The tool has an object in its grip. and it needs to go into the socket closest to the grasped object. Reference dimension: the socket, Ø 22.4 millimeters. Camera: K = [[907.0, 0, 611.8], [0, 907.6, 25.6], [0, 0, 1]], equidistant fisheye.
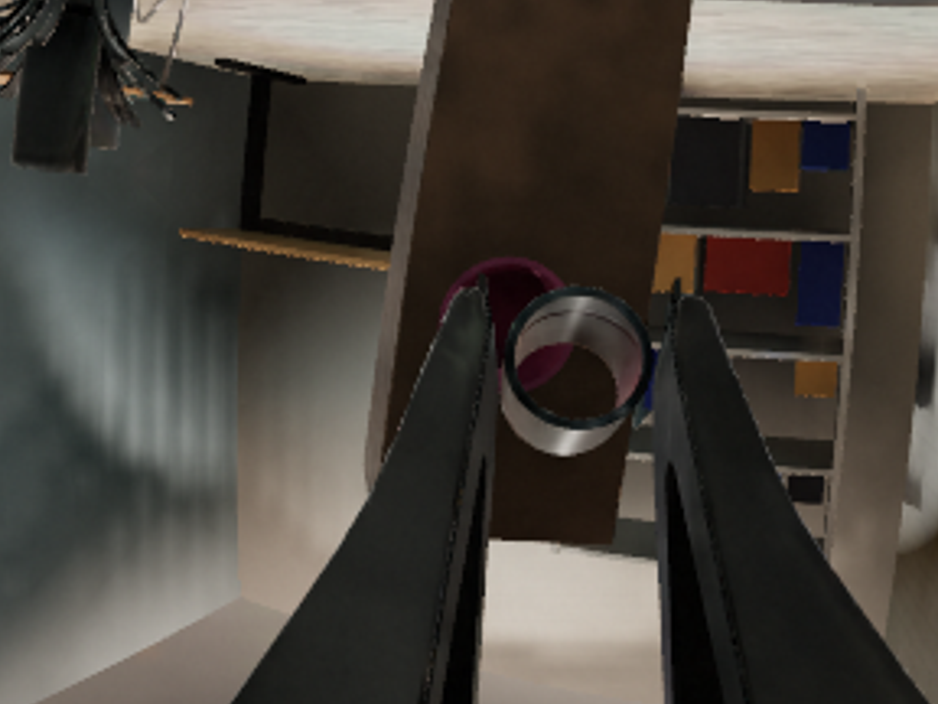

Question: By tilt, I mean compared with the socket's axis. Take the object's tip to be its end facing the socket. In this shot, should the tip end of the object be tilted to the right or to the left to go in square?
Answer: It should be tilted to the left.

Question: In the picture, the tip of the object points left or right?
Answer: right

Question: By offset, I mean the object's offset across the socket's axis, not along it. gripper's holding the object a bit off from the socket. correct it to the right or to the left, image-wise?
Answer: to the left

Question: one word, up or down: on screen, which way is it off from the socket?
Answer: down

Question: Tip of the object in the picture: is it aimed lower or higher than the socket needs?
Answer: lower

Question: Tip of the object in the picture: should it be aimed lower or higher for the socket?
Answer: higher
